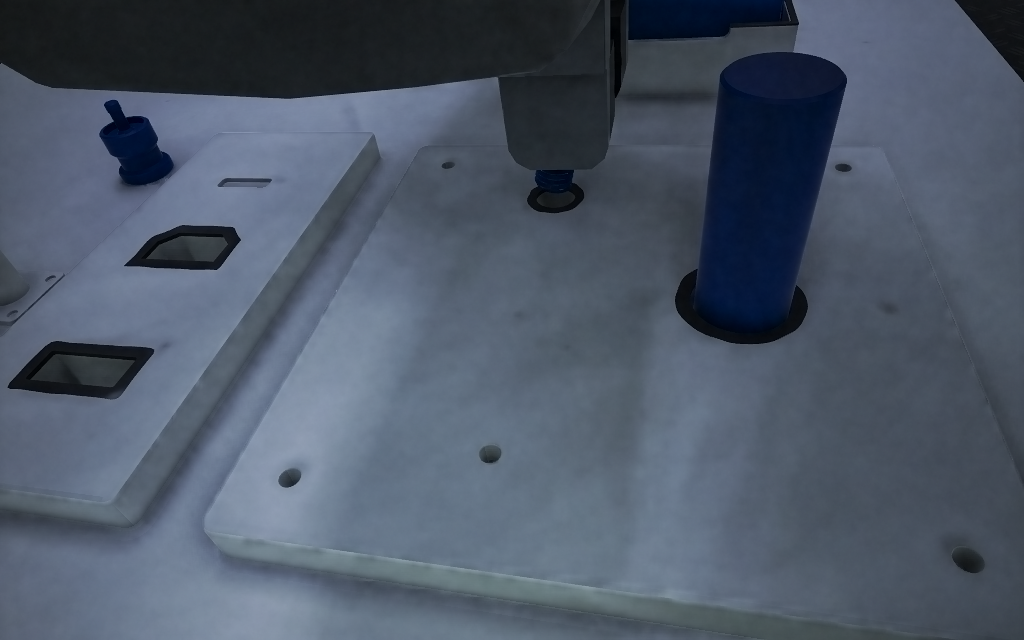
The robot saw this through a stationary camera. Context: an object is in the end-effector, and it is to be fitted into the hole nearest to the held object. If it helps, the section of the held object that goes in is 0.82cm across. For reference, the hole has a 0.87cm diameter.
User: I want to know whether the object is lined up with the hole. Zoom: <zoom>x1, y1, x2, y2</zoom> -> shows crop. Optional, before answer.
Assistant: <zoom>510, 150, 610, 250</zoom>
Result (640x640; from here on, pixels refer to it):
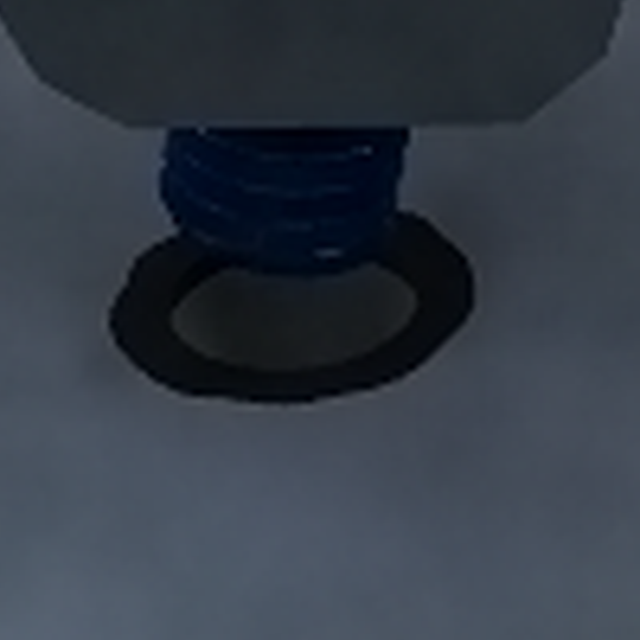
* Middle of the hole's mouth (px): (293, 298)
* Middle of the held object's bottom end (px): (274, 212)
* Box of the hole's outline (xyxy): [167, 230, 420, 369]
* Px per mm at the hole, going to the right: 28.8
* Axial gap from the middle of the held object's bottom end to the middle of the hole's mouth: 3.3 mm
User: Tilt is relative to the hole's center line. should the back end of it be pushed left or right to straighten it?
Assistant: left
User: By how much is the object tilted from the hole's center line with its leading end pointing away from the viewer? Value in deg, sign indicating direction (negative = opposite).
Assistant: 2
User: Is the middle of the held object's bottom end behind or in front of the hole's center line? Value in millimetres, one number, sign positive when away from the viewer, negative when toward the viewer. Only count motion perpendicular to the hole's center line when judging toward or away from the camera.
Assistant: 0.3
